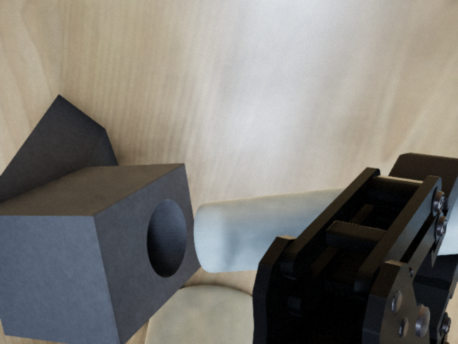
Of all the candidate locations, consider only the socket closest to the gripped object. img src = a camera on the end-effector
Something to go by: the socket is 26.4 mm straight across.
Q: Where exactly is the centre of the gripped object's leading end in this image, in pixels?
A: (204, 237)

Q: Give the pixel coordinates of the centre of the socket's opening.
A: (168, 238)

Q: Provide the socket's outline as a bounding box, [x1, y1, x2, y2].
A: [146, 199, 186, 277]

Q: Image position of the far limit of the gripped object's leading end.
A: (215, 238)

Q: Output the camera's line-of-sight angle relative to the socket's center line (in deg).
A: 59.4 degrees

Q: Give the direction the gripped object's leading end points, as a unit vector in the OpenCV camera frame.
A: [-0.95, 0.12, 0.28]

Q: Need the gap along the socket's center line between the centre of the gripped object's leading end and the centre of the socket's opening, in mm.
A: 10 mm

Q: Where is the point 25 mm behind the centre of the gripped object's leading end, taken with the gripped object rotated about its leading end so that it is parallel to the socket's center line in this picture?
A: (272, 239)

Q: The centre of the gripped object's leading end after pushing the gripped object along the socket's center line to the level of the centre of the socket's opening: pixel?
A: (180, 237)

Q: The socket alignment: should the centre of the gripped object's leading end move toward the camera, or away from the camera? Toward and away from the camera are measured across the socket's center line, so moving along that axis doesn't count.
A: toward

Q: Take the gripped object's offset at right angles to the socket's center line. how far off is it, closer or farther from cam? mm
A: farther, 8 mm

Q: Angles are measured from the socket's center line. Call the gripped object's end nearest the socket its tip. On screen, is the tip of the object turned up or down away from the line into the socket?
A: down

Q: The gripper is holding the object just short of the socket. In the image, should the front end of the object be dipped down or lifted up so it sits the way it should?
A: up

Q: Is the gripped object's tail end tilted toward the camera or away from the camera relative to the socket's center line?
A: away

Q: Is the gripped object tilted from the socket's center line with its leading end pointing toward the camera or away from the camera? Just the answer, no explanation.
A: toward

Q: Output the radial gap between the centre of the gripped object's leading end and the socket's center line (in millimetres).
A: 8 mm
